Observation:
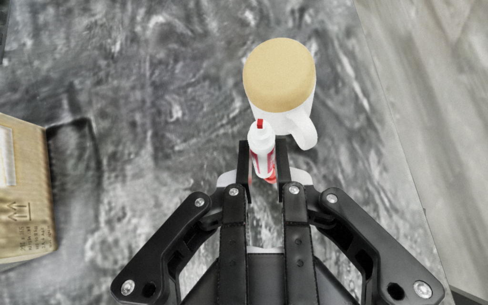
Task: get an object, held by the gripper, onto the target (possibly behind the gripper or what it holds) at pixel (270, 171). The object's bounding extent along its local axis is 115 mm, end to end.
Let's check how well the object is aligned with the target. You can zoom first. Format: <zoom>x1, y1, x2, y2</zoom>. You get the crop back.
<zoom>210, 120, 310, 220</zoom>
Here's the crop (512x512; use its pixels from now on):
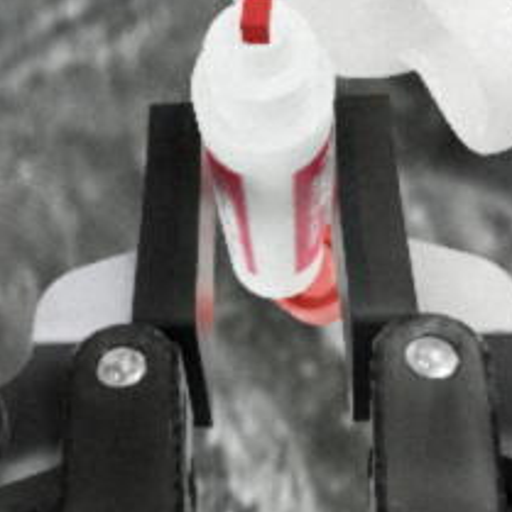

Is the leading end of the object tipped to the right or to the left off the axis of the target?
Left

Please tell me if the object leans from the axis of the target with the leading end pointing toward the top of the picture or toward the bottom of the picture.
Down

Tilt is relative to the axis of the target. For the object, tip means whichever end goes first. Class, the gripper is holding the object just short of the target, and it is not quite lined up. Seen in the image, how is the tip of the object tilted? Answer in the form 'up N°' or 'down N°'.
down 3°

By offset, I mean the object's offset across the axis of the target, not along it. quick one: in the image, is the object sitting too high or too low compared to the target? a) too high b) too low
a

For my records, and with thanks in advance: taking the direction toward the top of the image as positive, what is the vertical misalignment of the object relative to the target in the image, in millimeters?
+1.5 mm

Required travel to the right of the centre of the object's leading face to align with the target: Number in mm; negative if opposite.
5.7

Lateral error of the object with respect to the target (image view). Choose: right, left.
Left
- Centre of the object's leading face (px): (276,255)
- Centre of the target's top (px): (308,263)
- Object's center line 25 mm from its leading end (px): (274,223)
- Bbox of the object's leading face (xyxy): [232, 212, 321, 299]
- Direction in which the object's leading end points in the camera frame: [0.10, 0.29, 0.95]
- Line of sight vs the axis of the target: 11°

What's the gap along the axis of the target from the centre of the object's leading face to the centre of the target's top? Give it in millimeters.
Hard to tell from nearly end-on: probably 0 to 13 mm. A look from the side would settle it.
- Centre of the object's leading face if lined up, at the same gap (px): (307,262)
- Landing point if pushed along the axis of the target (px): (277,256)
